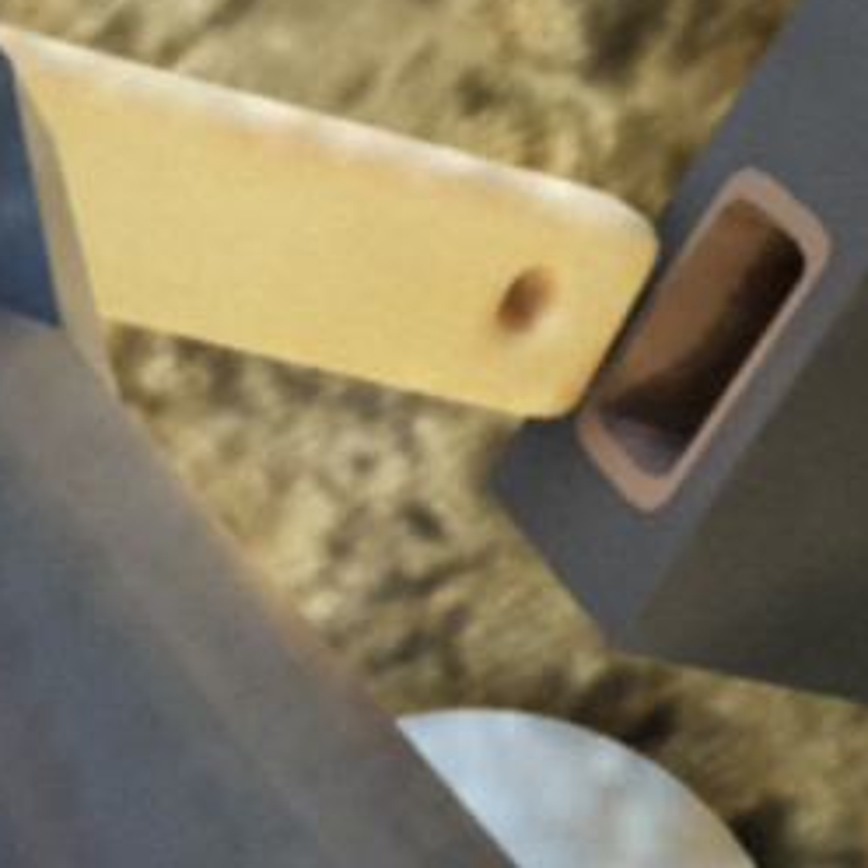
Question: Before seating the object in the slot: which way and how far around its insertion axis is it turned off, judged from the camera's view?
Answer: counterclockwise 6°

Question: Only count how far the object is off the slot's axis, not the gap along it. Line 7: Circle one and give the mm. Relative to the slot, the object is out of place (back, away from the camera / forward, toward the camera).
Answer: Back, away from the camera, 12.7 mm

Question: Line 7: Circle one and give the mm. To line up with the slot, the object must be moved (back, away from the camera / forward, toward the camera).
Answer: Forward, toward the camera, 12.7 mm

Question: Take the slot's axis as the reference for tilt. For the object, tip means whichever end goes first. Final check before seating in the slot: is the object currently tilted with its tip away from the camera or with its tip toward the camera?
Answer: It is tilted with its tip 8° away from the camera.

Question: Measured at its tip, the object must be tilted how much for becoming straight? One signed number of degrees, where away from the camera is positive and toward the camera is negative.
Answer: -8°

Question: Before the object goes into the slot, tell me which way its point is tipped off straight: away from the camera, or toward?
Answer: Away
